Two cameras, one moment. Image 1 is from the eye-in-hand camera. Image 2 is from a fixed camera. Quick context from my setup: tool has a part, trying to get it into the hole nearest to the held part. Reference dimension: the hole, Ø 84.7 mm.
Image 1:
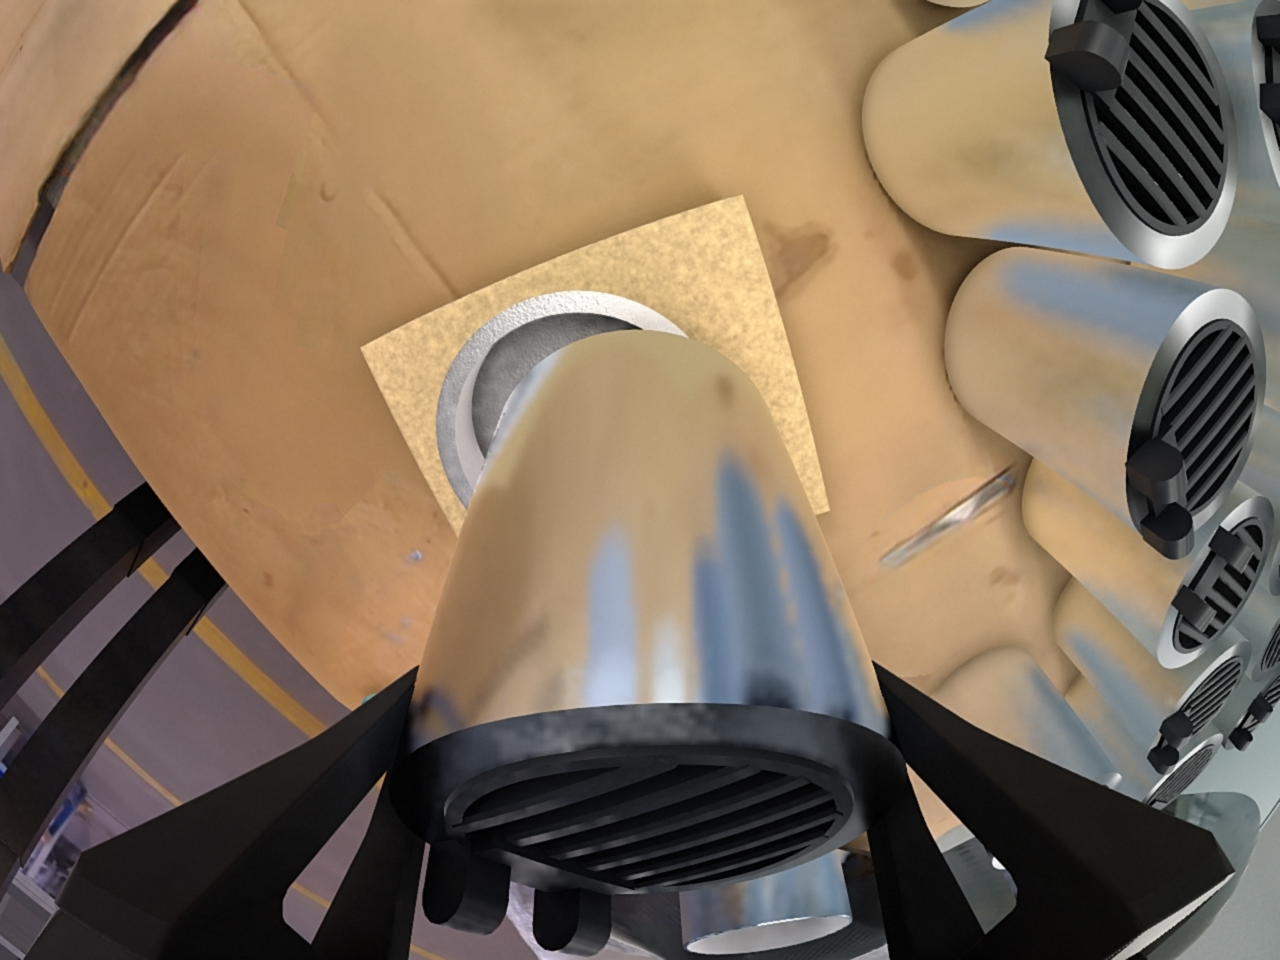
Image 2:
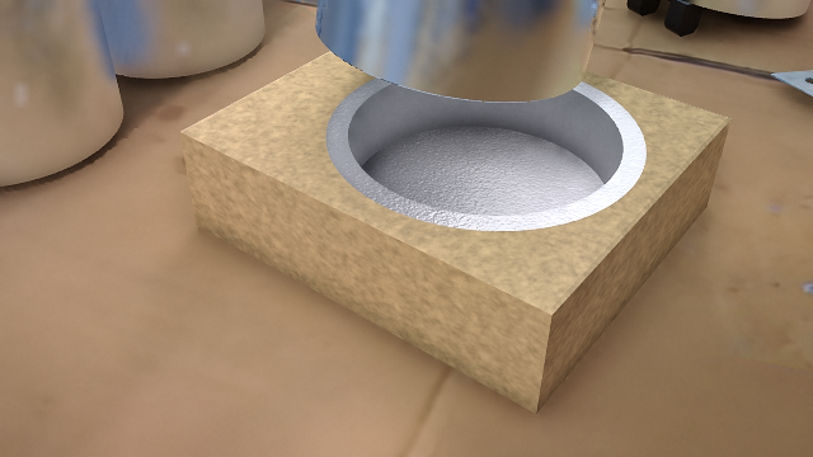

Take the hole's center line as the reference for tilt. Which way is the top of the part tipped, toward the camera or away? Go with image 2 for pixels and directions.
away
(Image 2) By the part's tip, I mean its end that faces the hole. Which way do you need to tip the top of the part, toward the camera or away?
toward
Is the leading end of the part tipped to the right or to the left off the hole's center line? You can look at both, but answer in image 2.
Left
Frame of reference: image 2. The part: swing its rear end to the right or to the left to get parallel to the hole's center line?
Left
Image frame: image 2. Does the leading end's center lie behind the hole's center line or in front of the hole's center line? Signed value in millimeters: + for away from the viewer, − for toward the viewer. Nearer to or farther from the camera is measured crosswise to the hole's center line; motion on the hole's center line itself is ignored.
+14
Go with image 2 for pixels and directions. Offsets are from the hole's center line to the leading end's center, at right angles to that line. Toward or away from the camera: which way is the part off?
Away from the camera
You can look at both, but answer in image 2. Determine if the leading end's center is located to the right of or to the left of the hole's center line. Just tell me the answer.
Left
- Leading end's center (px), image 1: (635, 463)
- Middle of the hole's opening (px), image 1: (579, 439)
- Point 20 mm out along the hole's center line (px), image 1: (574, 464)
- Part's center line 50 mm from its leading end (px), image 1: (640, 586)
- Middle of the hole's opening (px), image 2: (484, 132)
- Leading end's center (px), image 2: (450, 43)
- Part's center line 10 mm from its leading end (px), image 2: (456, 12)
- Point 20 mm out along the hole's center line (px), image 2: (489, 75)
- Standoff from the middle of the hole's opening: 23 mm
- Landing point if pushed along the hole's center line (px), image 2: (447, 108)
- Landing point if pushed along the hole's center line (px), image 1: (634, 435)
